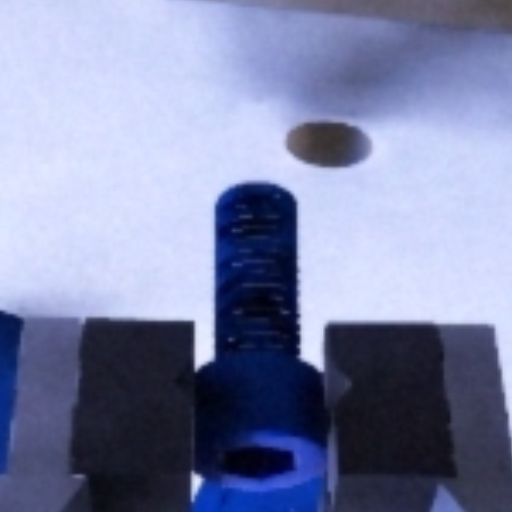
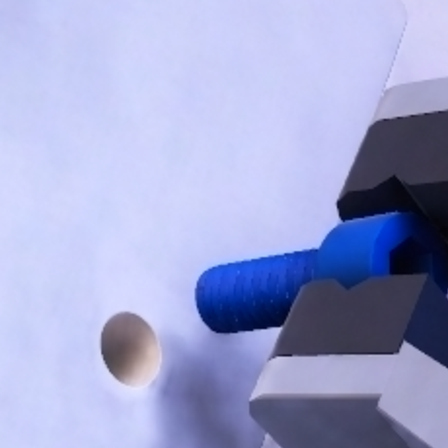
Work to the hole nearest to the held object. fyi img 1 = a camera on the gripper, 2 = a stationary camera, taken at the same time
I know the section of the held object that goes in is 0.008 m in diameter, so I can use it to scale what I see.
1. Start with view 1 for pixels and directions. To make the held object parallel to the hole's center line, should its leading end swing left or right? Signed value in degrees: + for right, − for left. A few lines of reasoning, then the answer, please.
Leading end at (255, 202)
20 mm back along its center line: (257, 383)
If it were straight, that would be at (234, 392)
The difference has a component of 22.3 px right
At about 10.96 px/mm, that's 22.3 / 10.96 = 2.0 mm
Its back end leans asin(2.0 / 20) = 6° that way, so its leading end points left
Final answer: 6
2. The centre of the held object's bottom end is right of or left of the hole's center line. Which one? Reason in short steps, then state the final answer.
Leading end at (255, 202), hole at (329, 145)
Gap along the axis ≈ 9.2 mm
Pushed straight in, it lands at (264, 121)
Its miss has a component of 66.2 px left
Scale that way ≈ 9.88 px/mm
Offset = 66.2 / 9.88 = 6.7 mm
Final answer: Left
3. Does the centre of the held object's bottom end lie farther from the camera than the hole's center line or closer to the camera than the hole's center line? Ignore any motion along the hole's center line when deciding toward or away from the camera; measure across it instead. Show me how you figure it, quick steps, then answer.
View 1: leading end at (255, 202), hole at (329, 145)
View 2: leading end at (220, 299), hole at (131, 349)
Let g be the gap along the axis, d the offset away from view 1's camera, and s the offset to the right in view 1
s ≈ -6.7 mm
In view 1 it looks 6.1 mm out along the axis: 0.86 g + 0.52 d + 0.01 s = 6.1
In view 2 it looks 11.5 mm out along the axis: 0.66 g - 0.49 d - 0.57 s = 11.5
Solving: g = 9.2 mm, d = -3.3 mm
Final answer: Closer
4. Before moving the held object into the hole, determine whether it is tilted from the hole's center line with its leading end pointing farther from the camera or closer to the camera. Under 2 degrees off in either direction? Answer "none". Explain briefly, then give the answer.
If it were straight, the held object would be seen about 61° from end-on
It's seen about 55° from end-on
Its back end leans 61 - 55 = 6° closer to the camera, so its leading end points farther from the camera
Final answer: Farther
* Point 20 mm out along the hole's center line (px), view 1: (312, 323)
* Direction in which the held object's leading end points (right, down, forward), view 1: [-0.02, -0.86, 0.52]
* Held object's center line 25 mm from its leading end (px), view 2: (390, 274)
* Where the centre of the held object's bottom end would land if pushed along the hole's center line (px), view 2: (168, 319)
